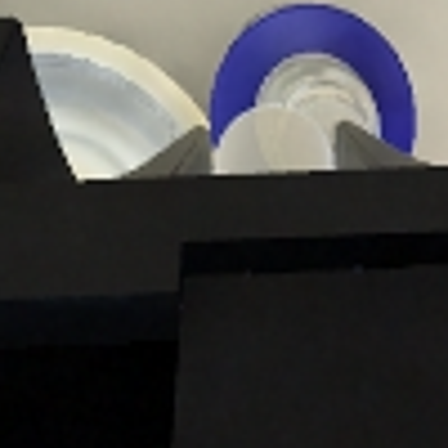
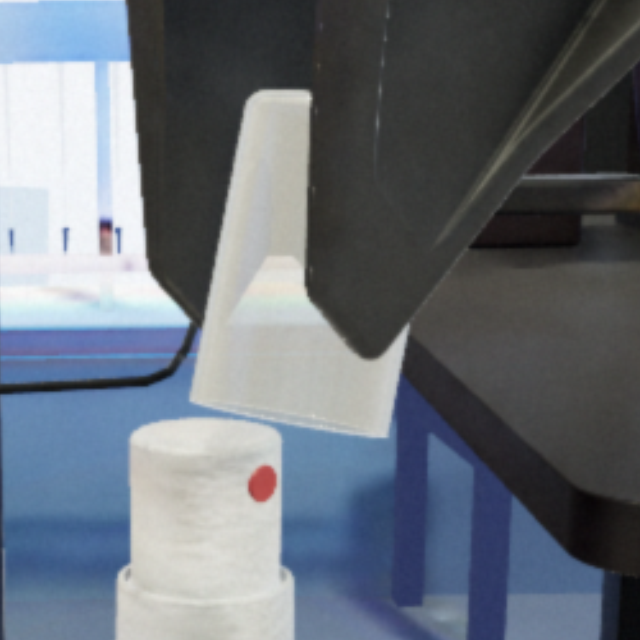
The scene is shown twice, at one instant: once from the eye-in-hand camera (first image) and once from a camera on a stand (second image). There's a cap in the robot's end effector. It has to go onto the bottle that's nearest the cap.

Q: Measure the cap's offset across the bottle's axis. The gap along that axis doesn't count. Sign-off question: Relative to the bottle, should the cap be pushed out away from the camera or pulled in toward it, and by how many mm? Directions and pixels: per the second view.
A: Out away from the camera, 5.7 mm

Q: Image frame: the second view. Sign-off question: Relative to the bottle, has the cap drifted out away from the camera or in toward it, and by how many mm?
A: In toward the camera, 5.7 mm

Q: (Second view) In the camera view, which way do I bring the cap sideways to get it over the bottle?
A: To the left

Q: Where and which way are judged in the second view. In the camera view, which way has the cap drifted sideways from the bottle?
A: To the right

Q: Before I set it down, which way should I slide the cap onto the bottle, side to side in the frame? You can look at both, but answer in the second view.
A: Left

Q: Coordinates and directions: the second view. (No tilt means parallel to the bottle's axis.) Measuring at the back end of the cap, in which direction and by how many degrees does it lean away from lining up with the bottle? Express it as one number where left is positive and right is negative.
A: -10.5°

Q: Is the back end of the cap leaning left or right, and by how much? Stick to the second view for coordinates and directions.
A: Right, 10.5°

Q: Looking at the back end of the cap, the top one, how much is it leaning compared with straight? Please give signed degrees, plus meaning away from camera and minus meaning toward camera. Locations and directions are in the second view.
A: +8.8°

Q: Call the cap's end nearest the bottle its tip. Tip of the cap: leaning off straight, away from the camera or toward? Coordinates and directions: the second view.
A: Toward

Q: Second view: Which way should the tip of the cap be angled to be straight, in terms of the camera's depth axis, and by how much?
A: Away from the camera, 8.8°
